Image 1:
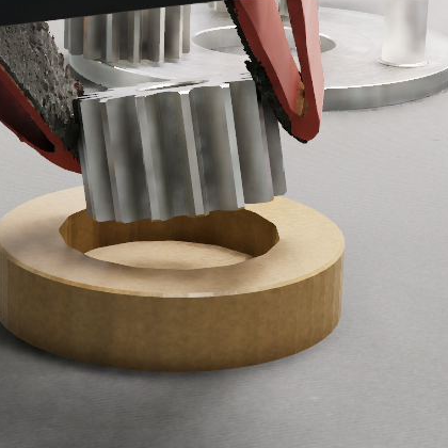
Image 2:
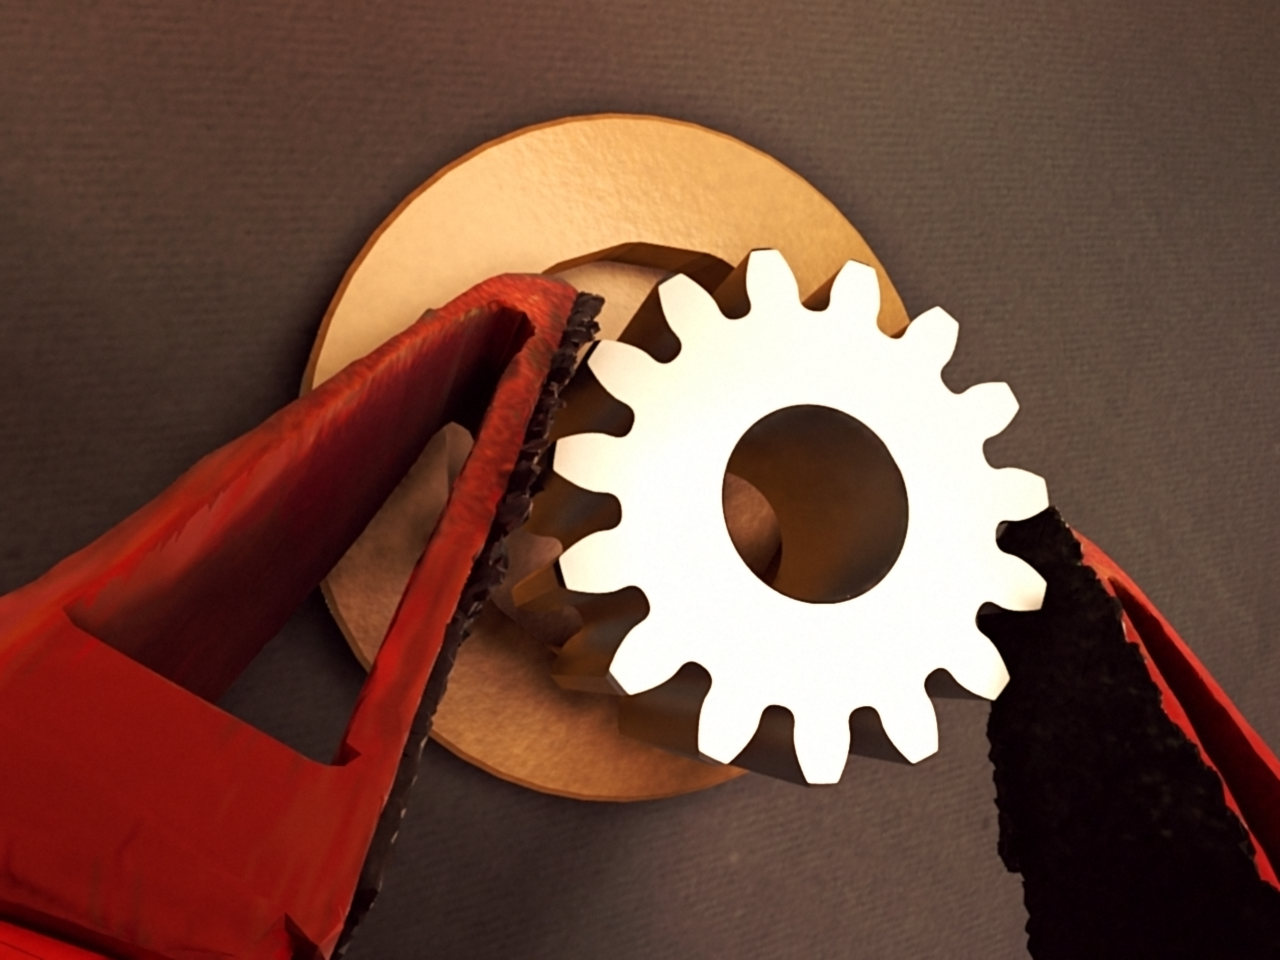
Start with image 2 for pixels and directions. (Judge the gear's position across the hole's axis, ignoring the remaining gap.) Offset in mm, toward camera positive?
-2.6 mm
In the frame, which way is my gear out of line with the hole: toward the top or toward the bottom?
bottom
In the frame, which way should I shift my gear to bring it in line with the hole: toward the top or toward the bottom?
top
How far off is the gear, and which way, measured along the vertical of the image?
8.5 mm toward the bottom
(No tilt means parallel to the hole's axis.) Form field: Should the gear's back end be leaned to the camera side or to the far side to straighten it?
The back end should be leaned 8° to the far side.
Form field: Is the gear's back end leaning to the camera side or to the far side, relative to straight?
The back end leans 8° to the camera side.
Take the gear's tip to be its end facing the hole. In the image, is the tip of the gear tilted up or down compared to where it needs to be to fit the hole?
down
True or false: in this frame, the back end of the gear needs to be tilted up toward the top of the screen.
False
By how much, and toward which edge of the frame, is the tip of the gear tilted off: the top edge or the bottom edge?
11° toward the bottom edge
